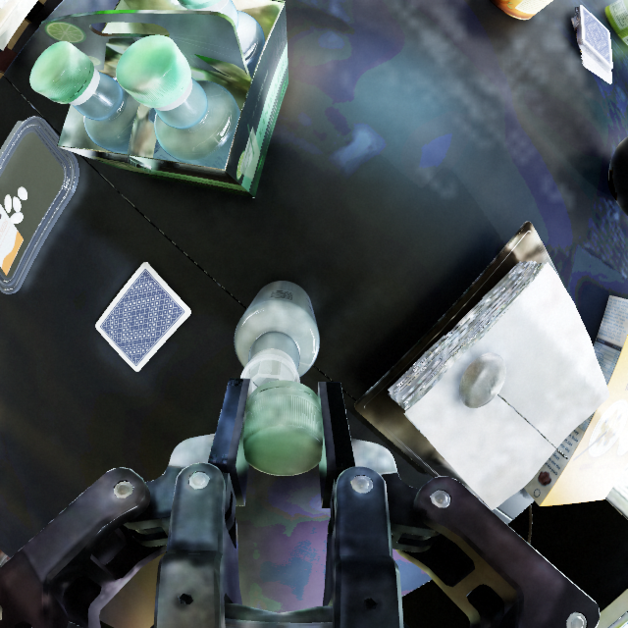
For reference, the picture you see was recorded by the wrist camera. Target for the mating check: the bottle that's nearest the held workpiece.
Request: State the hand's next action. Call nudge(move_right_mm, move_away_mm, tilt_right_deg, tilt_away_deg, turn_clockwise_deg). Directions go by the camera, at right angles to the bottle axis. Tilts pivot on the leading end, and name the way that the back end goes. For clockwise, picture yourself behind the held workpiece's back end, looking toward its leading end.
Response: nudge(-6.0, 2.0, -2, -14, 0)
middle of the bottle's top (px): (267, 398)
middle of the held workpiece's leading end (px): (283, 408)
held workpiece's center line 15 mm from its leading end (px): (283, 441)
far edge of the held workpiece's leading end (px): (280, 432)
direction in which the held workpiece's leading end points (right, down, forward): [-0.06, -0.45, 0.89]
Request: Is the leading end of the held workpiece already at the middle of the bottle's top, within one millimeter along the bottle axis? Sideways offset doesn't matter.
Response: no
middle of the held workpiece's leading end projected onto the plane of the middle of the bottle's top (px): (284, 395)
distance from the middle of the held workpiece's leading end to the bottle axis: 6 mm
